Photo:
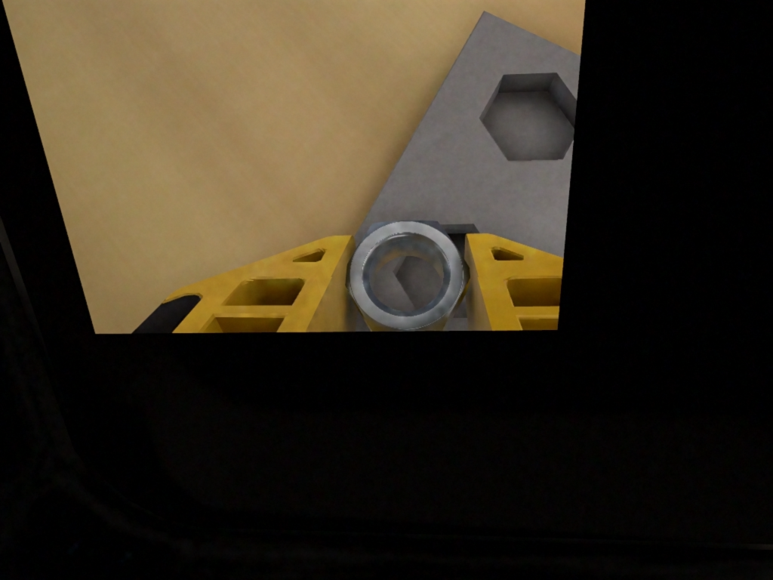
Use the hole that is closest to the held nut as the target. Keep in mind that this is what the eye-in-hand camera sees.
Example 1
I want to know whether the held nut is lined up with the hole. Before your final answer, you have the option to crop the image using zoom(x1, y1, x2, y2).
zoom(270, 150, 590, 470)
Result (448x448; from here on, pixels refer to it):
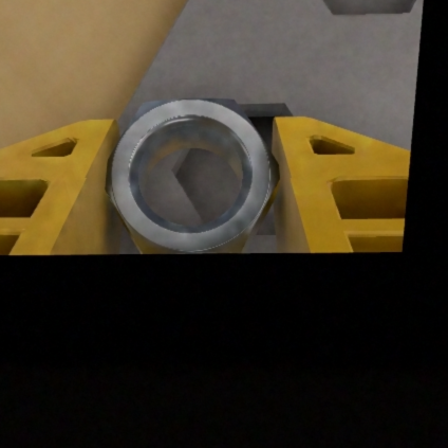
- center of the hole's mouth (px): [248, 168]
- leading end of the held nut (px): [192, 196]
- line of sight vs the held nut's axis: 16°
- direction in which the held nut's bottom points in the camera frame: [0.07, 0.28, 0.96]
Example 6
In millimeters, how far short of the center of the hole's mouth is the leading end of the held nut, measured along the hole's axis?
Hard to tell from nearly end-on: probably 18 to 32 mm. A look from the side would help.
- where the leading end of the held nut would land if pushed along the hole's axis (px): [193, 212]
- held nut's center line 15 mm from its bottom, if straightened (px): [191, 180]
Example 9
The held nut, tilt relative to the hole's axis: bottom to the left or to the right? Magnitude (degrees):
right, 1°
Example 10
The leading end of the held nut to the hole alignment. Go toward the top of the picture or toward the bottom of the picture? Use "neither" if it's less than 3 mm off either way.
up
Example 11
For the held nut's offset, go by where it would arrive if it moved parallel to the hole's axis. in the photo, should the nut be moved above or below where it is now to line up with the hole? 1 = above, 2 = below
1
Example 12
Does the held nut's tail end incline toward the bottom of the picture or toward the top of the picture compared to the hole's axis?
up
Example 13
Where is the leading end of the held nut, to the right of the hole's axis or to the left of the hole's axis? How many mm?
left, 9.8 mm
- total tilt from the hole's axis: 8°
